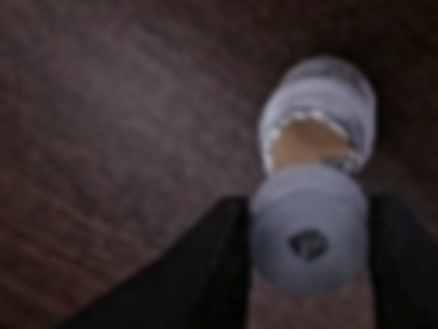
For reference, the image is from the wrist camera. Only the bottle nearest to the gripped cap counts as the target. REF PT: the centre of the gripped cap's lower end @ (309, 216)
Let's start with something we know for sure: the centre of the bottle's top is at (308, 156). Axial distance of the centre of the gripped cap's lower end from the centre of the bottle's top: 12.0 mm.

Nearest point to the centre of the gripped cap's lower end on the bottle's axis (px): (302, 174)
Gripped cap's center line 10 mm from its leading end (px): (309, 240)
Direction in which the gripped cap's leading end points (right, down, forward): [0.00, -0.40, 0.92]
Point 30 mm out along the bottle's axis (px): (291, 207)
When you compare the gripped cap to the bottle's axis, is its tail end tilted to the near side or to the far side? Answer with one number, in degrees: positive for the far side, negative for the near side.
2.8
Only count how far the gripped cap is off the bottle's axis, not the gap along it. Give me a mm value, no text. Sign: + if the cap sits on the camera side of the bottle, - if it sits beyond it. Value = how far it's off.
-9.1
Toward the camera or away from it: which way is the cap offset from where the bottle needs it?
Away
